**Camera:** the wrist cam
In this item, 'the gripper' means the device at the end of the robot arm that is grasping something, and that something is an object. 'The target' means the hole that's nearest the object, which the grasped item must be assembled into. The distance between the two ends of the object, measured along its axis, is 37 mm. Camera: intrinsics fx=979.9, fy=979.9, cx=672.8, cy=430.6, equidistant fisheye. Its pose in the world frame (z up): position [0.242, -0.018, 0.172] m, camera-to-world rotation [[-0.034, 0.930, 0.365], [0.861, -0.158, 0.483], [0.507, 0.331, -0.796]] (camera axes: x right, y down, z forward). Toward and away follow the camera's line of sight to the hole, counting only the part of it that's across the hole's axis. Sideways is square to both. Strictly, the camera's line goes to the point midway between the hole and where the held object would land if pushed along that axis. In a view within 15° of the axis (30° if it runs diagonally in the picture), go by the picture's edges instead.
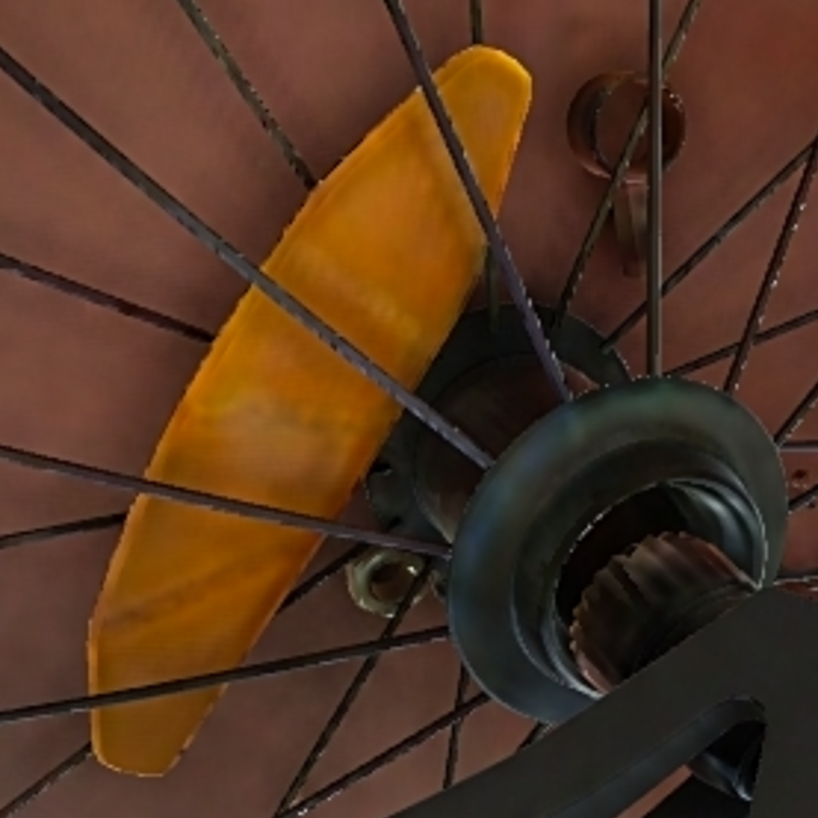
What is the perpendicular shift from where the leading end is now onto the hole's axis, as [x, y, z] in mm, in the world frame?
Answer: [5.3, 8.4, 0.0]
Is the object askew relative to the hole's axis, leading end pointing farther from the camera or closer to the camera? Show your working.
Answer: If it were straight, the object would be seen about 42° from end-on
It's seen about 53° from end-on
Its rear end leans 53 - 42 = 11° farther from the camera, so its leading end points closer to the camera
Final answer: Closer
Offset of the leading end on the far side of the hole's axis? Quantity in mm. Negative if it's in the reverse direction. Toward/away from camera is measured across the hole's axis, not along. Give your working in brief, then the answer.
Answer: Leading end at [638, 600], hole at [661, 591]
Gap along the axis ≈ 8.1 mm
Pushed straight in, it lands at [610, 573]
Its miss has a component of 50.0 px closer to the camera
Scale that way ≈ 5.3 px/mm
Offset = 50.0 / 5.3 = 9.4 mm
Final answer: -9.4
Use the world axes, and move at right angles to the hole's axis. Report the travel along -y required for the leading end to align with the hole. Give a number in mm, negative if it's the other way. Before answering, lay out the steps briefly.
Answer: Move down in the image ≈ -3.1 mm, along [0.64, -0.77, 0.00]
Move farther from the camera ≈ 9.4 mm, along [0.77, 0.64, 0.00]
y: -3.1 × -0.77 + 9.4 × 0.64 = 8.4 mm
Final answer: -8.4
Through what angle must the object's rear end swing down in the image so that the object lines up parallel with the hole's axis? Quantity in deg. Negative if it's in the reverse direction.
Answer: 0
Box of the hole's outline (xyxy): [554, 483, 757, 691]
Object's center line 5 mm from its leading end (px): [660, 621]
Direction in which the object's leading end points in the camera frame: [-0.60, -0.45, 0.66]
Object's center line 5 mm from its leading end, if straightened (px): [656, 618]
